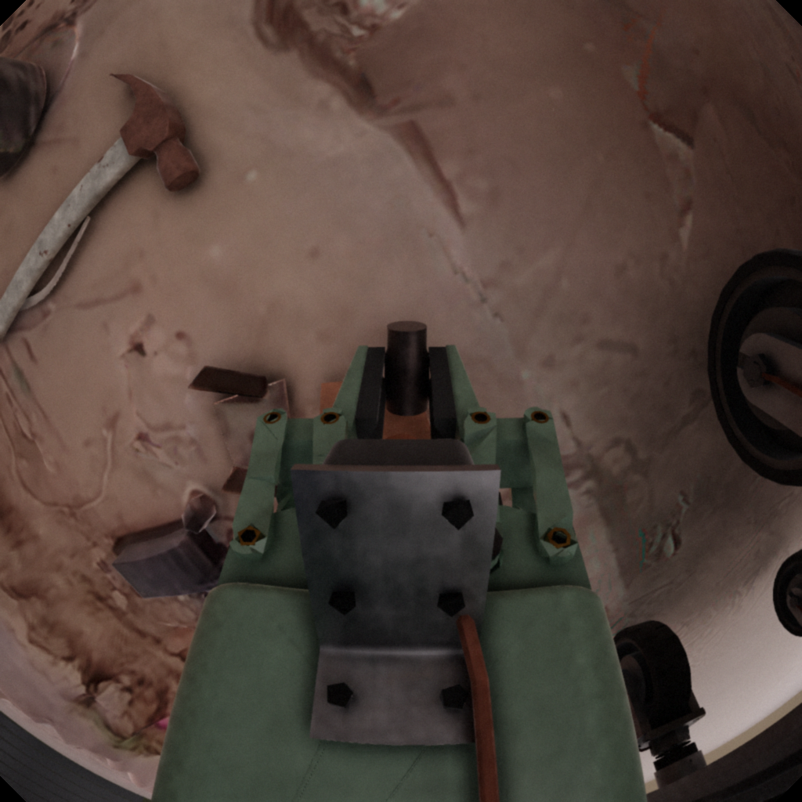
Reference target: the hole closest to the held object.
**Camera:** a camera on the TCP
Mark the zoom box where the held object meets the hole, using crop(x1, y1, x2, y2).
crop(300, 260, 520, 480)
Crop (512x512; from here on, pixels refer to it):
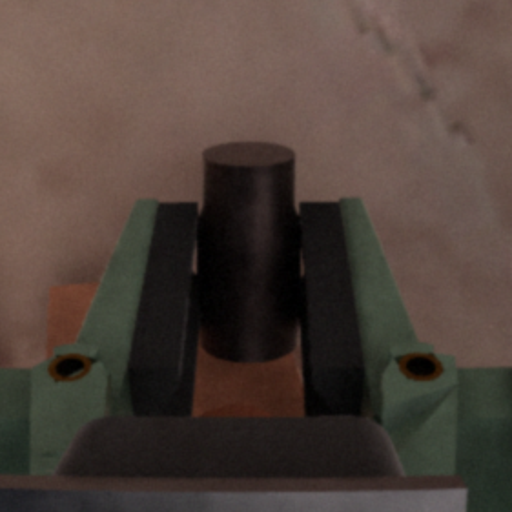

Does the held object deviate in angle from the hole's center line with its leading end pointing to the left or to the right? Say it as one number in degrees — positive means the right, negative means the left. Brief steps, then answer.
Leading end at [248, 338]
30 mm back along its center line: [248, 194]
If it were straight, that would be at [251, 207]
The difference has a component of 3.0 px to the left
At about 5.5 px/mm, that's 3.0 / 5.5 = 0.5 mm
Its rear end leans asin(0.5 / 30) = 1° that way, so its leading end points to the right
Answer: 1

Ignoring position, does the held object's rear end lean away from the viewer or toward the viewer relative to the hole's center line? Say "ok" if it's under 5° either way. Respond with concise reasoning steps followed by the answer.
If it were straight, the held object would be seen about 52° from end-on
It's seen about 62° from end-on
Its rear end leans 62 - 52 = 10° away from the viewer, so its leading end points toward the viewer
Answer: away

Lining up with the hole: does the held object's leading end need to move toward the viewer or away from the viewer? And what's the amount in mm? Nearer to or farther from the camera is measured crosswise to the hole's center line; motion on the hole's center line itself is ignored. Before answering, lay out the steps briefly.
Leading end at [248, 338], hole at [236, 437]
Gap along the axis ≈ 25.9 mm
Pushed straight in, it lands at [246, 431]
Its miss has a component of 6.0 px away from the viewer
Scale that way ≈ 3.23 px/mm
Offset = 6.0 / 3.23 = 1.9 mm
Answer: 1.9 mm toward

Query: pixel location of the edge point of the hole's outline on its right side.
[286, 438]

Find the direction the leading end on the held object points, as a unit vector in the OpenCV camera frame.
[0.01, 0.89, 0.45]

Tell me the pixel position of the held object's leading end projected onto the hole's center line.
[238, 344]

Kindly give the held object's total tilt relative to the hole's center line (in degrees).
11
